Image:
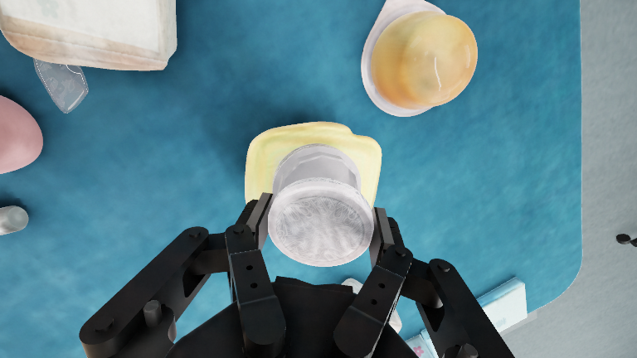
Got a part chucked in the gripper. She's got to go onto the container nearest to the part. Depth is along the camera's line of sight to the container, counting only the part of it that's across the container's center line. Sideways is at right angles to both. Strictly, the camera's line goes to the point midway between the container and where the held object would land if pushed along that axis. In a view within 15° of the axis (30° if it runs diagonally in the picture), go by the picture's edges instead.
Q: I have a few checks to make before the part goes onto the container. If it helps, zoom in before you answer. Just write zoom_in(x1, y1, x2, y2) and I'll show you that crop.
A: zoom_in(220, 130, 390, 300)
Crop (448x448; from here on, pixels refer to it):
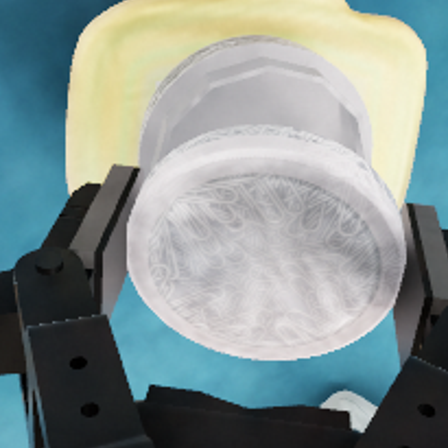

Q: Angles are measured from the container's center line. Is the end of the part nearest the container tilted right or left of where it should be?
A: right

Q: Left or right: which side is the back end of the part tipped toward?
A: Left

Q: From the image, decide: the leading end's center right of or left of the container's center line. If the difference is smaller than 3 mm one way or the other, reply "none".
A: left

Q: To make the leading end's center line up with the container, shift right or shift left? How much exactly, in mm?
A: 6 mm right

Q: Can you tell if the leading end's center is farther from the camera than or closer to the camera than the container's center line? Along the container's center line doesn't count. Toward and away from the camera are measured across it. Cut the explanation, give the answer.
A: farther

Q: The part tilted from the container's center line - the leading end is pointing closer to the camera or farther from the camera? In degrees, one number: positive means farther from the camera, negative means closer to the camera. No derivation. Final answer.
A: -4

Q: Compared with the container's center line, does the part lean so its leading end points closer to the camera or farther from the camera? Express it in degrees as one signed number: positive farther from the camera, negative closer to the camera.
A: -4

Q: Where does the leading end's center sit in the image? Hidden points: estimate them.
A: (266, 238)

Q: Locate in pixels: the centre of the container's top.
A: (265, 172)

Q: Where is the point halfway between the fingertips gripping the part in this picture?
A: (268, 221)

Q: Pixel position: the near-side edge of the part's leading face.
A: (213, 130)

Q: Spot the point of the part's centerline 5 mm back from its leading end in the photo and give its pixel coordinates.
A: (265, 253)

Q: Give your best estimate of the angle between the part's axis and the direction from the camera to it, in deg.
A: 41

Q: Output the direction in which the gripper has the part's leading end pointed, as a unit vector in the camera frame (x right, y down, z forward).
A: [0.08, -0.54, 0.84]

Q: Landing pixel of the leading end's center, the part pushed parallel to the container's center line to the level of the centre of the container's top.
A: (251, 201)
